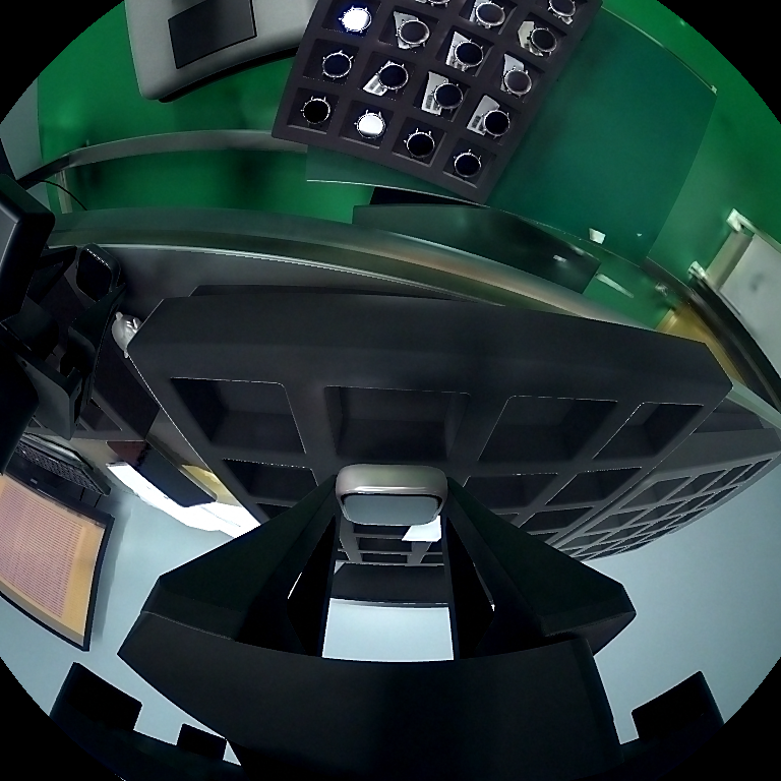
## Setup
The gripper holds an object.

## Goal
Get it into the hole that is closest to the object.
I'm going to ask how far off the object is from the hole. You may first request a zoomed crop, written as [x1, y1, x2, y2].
[270, 270, 610, 610]
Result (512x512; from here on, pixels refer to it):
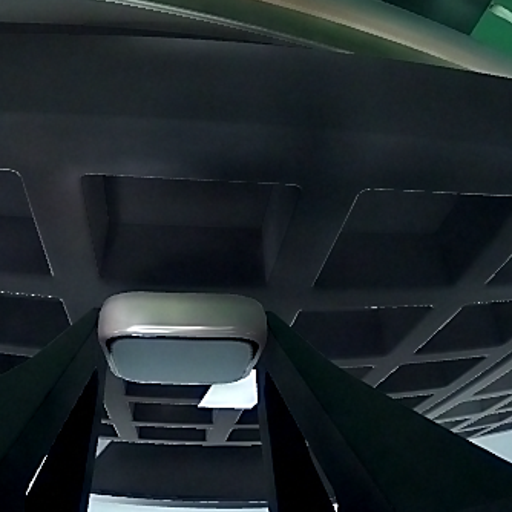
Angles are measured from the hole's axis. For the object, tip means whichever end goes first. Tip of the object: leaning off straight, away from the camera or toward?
Toward
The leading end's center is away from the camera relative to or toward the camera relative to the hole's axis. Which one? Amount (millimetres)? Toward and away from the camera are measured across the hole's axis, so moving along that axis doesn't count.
Toward, 14.8 mm
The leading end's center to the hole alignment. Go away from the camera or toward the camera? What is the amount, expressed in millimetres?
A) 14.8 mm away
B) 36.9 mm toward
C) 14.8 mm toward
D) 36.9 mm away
A
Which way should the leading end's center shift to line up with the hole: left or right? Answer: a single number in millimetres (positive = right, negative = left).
+0.5
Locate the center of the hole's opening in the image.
[186, 242]
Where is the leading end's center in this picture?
[182, 321]
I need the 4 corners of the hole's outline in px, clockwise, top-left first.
[77, 174], [305, 185], [266, 290], [97, 282]
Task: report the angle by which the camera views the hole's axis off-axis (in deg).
56.3°
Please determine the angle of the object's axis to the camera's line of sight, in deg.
69.0°
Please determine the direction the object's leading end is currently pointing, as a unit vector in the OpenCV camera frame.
[0.02, -0.79, 0.61]
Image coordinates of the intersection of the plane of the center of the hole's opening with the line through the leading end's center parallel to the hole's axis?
[185, 213]
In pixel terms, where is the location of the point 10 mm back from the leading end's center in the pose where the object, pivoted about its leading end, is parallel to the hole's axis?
[181, 358]
